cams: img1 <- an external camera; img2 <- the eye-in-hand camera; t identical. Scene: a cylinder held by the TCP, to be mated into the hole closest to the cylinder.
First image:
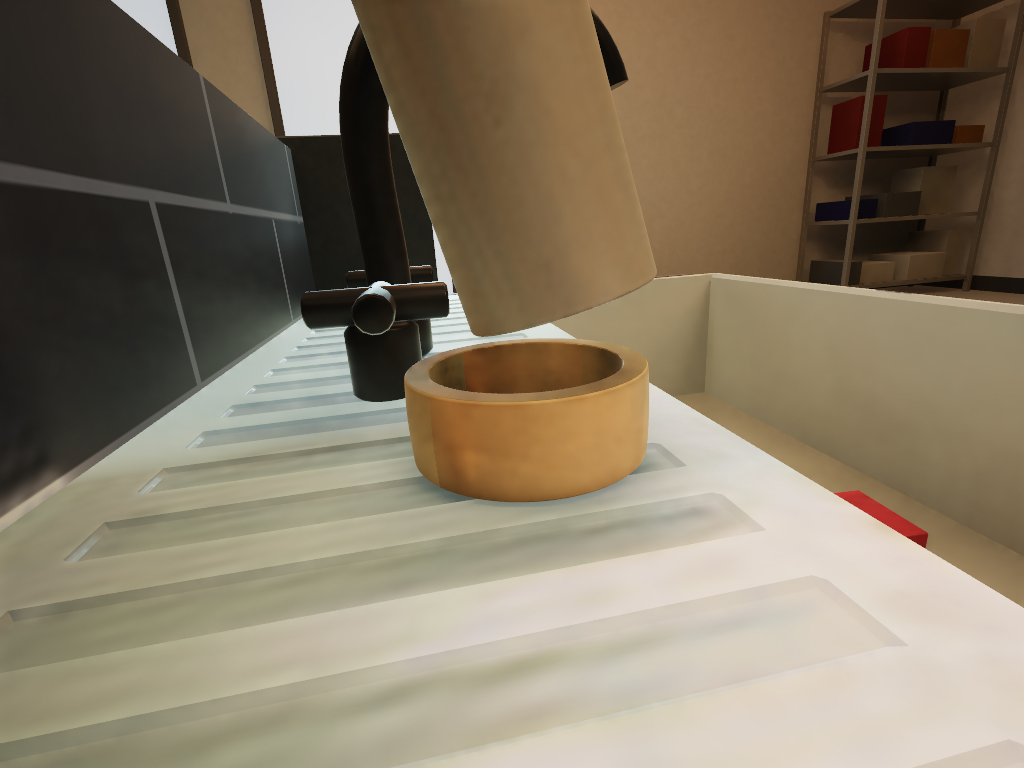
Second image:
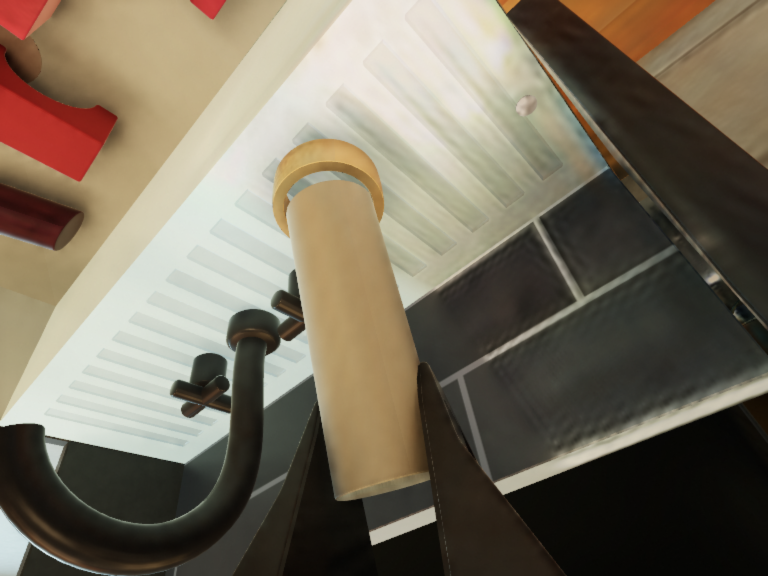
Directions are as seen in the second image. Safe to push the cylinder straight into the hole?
No. Tilt the cylinder's rear end 7° to the left and 14° nearer to the camera, pivoting on its leading end. Shift the cylinder 7.7 mm further from the camera. Then guide it straight in.
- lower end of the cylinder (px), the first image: x=562, y=304
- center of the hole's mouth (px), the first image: x=524, y=362
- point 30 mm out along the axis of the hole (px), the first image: x=514, y=172
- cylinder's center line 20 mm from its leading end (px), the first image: x=521, y=172
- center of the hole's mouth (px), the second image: x=329, y=210
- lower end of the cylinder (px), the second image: x=330, y=209
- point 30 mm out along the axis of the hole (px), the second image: x=333, y=267
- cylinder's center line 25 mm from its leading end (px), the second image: x=344, y=271
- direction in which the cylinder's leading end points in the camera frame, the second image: [-0.23, -0.85, 0.47]
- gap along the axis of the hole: 10.2 mm
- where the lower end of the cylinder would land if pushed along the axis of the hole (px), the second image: x=328, y=192
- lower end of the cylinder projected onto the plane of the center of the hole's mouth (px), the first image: x=564, y=367
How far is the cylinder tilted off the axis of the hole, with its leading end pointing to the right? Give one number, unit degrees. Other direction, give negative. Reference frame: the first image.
+15
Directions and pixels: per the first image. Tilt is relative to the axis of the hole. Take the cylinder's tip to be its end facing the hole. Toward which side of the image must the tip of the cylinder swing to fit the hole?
Left
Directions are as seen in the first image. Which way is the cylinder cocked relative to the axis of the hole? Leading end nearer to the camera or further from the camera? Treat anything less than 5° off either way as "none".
none
